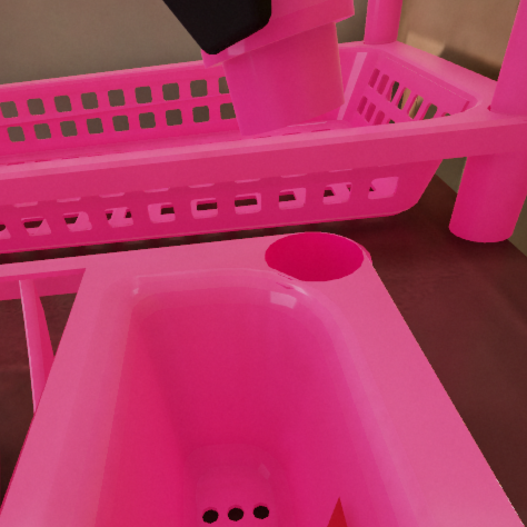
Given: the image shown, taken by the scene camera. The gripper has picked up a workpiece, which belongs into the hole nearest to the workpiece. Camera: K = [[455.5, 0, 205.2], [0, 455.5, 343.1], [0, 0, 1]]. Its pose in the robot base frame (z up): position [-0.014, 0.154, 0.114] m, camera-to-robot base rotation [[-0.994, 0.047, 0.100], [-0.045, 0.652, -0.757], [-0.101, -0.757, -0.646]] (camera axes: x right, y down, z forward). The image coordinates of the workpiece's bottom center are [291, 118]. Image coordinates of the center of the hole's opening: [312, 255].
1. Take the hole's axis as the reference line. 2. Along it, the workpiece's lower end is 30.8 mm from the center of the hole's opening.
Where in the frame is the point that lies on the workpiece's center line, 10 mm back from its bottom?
[281, 65]

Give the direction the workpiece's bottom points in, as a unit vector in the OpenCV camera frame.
[0.29, 0.83, 0.47]

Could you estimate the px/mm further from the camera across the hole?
2.1

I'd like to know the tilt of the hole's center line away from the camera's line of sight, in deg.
60

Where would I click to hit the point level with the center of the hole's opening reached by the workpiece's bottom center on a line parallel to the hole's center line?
[288, 248]

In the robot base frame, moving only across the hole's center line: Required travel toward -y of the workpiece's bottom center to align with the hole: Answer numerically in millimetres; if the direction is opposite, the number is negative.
-4.6

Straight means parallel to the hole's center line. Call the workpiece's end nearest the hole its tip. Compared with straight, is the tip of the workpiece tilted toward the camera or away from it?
The tip is tilted 9° toward the camera.

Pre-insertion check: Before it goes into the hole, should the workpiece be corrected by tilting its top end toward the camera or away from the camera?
Its top end should be tilted 9° toward the camera.

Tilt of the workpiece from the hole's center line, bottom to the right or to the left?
right

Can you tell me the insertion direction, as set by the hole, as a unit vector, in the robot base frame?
[0.00, 0.00, -1.00]

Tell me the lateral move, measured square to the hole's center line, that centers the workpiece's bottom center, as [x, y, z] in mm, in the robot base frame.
[-5.4, 4.6, 0.0]

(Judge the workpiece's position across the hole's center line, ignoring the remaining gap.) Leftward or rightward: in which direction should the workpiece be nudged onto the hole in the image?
Rightward

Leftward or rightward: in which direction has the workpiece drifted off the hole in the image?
Leftward

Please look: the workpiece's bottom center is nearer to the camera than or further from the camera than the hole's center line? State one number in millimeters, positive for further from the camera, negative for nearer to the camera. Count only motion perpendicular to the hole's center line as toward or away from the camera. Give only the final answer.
3.9

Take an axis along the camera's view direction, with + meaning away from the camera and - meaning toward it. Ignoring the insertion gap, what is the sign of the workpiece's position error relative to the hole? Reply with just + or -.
+

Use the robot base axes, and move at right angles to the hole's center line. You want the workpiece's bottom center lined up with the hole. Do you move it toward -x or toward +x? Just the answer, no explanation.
-x

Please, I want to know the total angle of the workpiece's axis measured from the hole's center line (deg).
16
